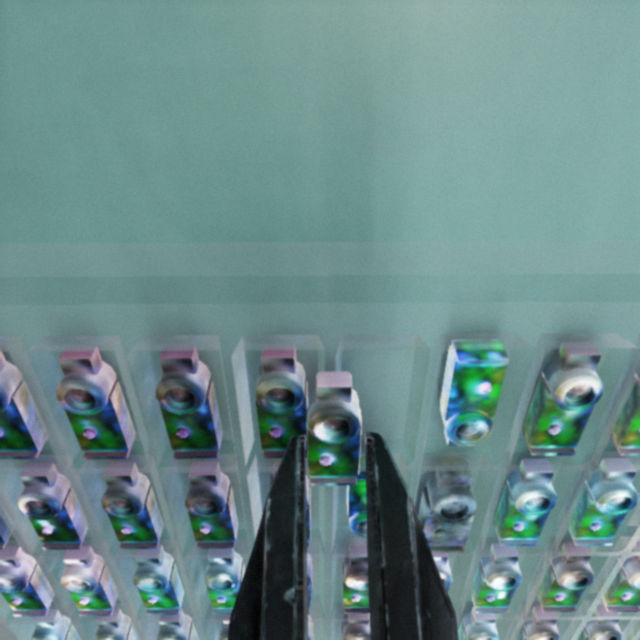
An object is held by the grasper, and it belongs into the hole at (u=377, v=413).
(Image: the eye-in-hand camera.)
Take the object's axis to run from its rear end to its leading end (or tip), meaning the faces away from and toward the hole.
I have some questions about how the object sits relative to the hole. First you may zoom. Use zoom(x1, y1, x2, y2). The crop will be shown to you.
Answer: zoom(130, 220, 500, 590)
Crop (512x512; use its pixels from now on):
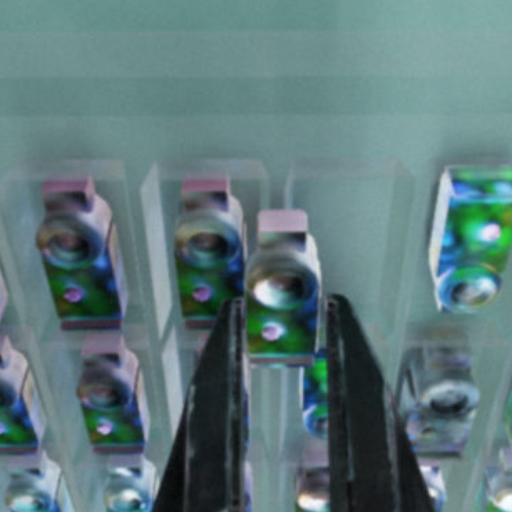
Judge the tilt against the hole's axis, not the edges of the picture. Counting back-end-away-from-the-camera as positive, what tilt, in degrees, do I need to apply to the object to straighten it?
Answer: -2 degrees
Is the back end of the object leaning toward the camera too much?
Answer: No
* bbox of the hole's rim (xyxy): [281, 178, 416, 340]
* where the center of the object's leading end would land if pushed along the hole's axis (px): (281, 267)
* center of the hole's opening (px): (343, 267)
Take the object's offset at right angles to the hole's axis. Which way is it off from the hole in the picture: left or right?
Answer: Left
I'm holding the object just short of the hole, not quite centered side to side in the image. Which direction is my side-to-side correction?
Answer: Rightward.
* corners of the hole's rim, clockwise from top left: (284, 179), (416, 178), (391, 340), (281, 340)
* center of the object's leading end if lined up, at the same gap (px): (343, 273)
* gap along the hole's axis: 2 mm
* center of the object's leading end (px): (281, 274)
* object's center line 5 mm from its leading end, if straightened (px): (282, 295)
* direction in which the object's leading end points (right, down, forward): [-0.01, -0.62, 0.79]
